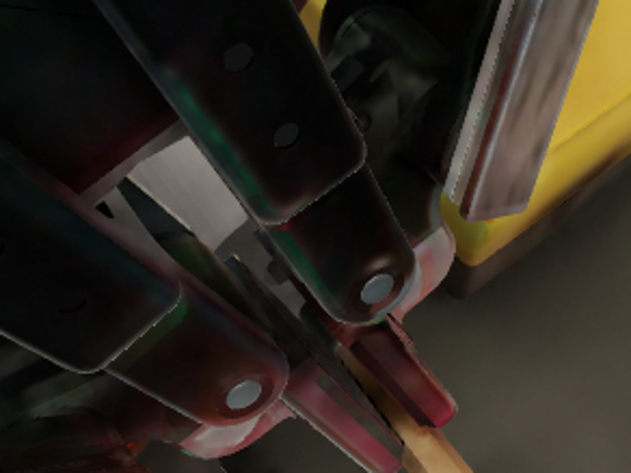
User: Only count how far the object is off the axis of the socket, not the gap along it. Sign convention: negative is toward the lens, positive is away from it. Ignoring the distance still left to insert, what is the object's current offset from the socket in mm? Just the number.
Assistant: 9
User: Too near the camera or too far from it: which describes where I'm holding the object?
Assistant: Too far from it.
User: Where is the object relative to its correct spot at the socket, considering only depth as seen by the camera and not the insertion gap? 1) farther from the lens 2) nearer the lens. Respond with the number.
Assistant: 1
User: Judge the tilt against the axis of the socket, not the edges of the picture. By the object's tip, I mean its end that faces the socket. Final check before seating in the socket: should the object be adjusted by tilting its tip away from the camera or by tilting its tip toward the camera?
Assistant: It should be adjusted by tilting its tip 16° toward the camera.
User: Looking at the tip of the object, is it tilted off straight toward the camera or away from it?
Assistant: Away
